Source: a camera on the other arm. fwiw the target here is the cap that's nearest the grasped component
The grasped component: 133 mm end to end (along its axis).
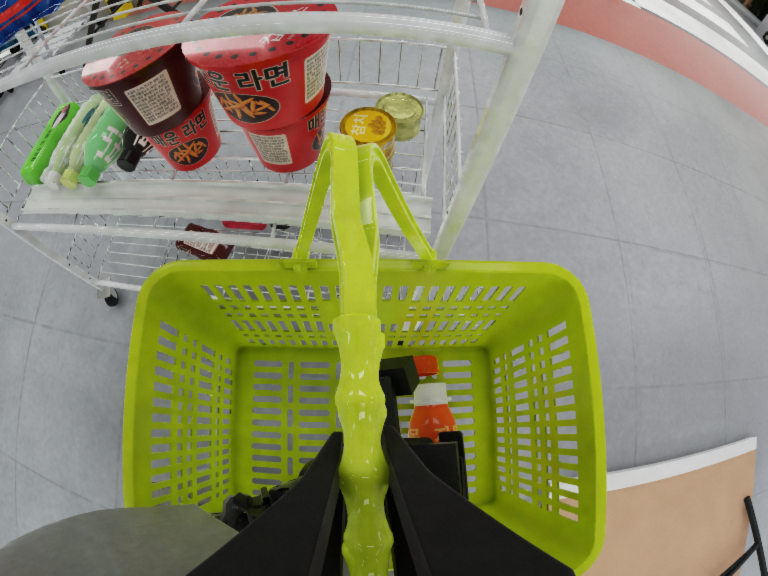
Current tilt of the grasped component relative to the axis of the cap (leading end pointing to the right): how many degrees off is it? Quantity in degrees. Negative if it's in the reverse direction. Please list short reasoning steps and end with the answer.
Leading end at (429, 384)
50 mm back along its center line: (432, 431)
If it were straight, that would be at (433, 431)
The difference has a component of 0.7 px to the left
At about 0.97 px/mm, that's 0.7 / 0.97 = 0.7 mm
Its rear end leans asin(0.7 / 50) = 1° that way, so its leading end points to the right
So: 1
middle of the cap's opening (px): (420, 374)
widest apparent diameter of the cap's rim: 34 px
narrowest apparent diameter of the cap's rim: 3 px
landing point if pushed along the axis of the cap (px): (428, 374)
